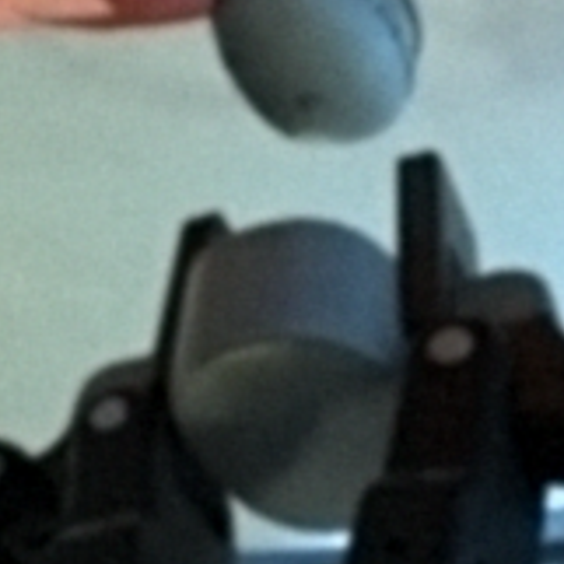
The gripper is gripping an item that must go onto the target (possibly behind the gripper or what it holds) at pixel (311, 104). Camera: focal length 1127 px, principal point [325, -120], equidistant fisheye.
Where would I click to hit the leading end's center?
[318, 332]
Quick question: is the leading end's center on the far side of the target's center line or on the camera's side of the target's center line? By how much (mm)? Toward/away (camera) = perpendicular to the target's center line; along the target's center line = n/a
far side, 8.3 mm
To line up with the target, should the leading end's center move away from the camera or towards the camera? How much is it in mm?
towards, 8.3 mm
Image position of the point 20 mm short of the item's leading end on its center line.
[313, 442]
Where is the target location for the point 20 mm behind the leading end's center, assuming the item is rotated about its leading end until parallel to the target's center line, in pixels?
[312, 463]
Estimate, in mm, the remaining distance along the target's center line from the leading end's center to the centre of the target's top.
34.9 mm
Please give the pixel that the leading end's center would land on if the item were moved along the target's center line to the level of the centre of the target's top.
[326, 137]
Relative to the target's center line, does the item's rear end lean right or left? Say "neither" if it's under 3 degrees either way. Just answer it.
neither
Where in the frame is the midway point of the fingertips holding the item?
[328, 224]
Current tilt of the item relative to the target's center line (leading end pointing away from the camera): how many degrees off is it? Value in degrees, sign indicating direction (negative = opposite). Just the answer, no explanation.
17
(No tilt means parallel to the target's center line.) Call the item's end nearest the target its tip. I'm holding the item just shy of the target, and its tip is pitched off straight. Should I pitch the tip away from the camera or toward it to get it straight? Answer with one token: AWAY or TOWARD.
TOWARD
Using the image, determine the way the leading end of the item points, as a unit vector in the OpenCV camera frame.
[0.02, -0.40, 0.92]
